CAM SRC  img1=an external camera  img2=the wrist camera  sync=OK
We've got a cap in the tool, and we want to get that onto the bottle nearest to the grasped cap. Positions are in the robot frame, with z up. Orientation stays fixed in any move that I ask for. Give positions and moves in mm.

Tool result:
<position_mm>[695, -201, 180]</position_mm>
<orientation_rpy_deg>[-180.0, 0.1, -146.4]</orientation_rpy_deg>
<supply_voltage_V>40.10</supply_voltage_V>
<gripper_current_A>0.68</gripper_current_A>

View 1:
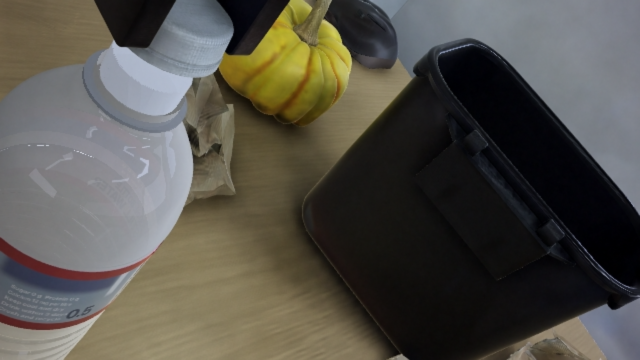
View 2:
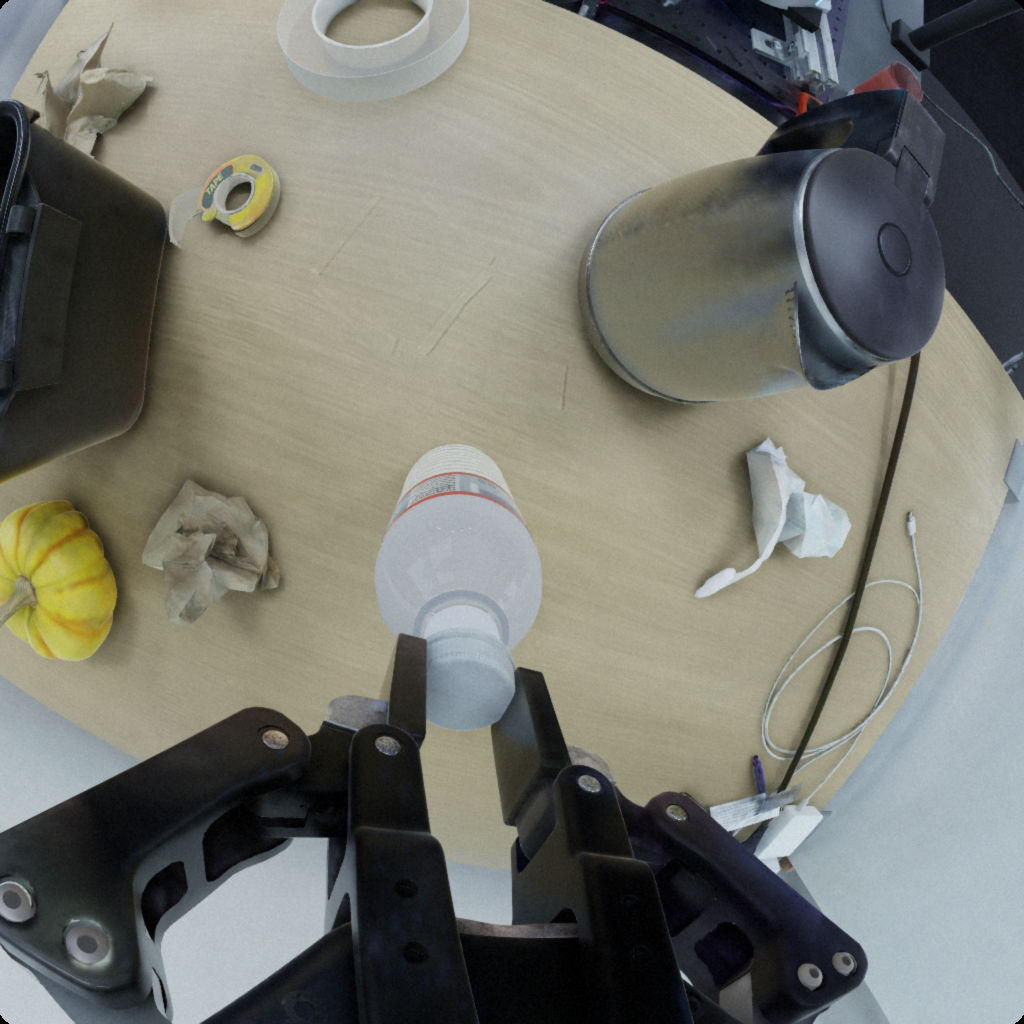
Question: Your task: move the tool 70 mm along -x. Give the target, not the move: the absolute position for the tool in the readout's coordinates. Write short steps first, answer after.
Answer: Now at [695, -201, 180]
Move by [-70, 0, 0]
x: 695 - 70 = 625
y: -201 + 0 = -201
z: 180 + 0 = 180
So: [625, -201, 180]
